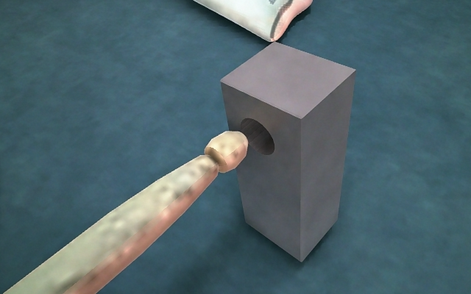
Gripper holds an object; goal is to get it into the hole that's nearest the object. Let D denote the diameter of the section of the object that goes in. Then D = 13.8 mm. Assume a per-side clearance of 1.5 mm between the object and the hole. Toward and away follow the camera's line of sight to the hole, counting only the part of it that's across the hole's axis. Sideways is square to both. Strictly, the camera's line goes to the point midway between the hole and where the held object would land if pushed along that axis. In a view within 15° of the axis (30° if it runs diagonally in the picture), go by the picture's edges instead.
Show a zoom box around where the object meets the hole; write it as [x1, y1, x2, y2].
[150, 100, 310, 260]
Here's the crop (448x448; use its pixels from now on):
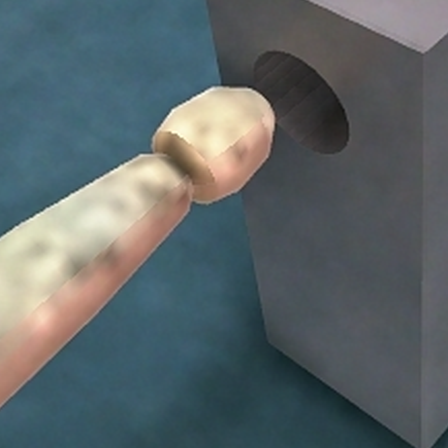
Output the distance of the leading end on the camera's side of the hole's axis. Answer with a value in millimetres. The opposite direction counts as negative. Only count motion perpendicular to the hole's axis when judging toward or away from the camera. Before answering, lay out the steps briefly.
Leading end at [263, 103], hole at [300, 103]
Gap along the axis ≈ 1.4 mm
Pushed straight in, it lands at [270, 97]
Its miss has a component of 18.9 px away from the camera
Scale that way ≈ 3.68 px/mm
Offset = 18.9 / 3.68 = 5.1 mm
So: -5.1
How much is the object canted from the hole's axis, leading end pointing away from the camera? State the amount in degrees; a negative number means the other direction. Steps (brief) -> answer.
Leading end at [263, 103]
30 mm back along its center line: [105, 231]
If it were straight, that would be at [103, 237]
The difference has a component of 4.9 px toward the camera
At about 2.52 px/mm, that's 4.9 / 2.52 = 1.9 mm
Its back end leans asin(1.9 / 30) = 4° that way, so its leading end points away from the camera
So: 4
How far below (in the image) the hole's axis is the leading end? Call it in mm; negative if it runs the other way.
-3.3
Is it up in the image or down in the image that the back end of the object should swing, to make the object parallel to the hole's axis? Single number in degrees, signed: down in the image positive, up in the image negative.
1
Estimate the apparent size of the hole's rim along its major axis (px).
126 px
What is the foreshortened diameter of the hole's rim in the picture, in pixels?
65 px
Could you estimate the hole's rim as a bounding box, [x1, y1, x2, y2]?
[253, 50, 349, 154]
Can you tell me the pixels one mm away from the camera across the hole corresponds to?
3.8
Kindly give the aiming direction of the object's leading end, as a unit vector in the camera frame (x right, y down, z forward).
[0.66, -0.54, 0.51]
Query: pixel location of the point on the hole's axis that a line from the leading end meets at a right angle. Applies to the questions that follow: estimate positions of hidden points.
[293, 109]
